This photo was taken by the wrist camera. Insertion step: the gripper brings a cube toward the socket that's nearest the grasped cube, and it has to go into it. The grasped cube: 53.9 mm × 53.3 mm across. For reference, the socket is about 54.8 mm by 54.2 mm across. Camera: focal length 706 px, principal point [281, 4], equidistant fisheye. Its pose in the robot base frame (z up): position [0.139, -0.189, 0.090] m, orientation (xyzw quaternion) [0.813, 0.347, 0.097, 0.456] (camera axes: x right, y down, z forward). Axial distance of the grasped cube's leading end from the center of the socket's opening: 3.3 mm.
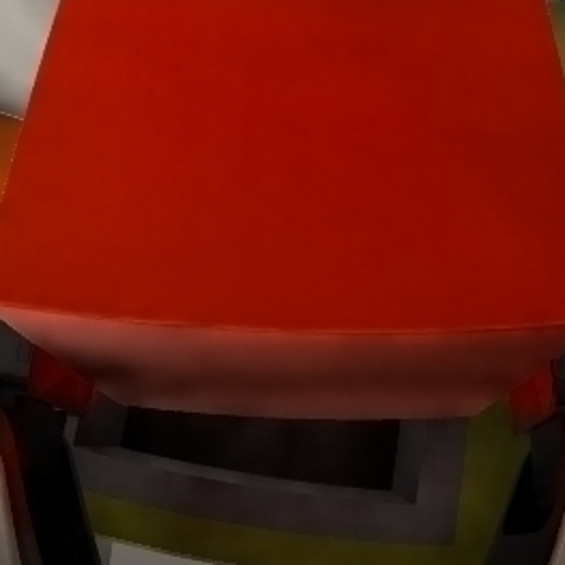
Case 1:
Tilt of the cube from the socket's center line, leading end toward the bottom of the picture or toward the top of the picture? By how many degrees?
Down, 6°
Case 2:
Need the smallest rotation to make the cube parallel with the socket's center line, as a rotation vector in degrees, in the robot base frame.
[4, 4, -1]
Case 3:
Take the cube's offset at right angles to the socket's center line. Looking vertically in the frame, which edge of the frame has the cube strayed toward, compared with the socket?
The top edge
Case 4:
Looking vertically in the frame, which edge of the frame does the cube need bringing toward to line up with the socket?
The bottom edge
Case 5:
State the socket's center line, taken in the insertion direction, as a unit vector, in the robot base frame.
[0.68, -0.73, 0.00]
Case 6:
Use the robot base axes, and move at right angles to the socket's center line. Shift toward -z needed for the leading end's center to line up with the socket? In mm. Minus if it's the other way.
-11
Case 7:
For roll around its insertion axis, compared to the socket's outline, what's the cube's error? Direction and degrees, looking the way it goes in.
Counterclockwise 6°
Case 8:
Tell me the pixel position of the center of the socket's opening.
[267, 324]
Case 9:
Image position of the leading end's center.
[302, 258]
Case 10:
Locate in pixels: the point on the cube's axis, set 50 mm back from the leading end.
[300, 86]
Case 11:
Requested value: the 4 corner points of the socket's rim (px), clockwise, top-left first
[143, 152], [446, 191], [415, 504], [72, 447]
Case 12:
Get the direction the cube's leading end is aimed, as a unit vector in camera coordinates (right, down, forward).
[0.03, 0.66, 0.75]
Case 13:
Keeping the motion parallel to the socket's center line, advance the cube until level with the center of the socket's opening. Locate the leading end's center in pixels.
[302, 263]
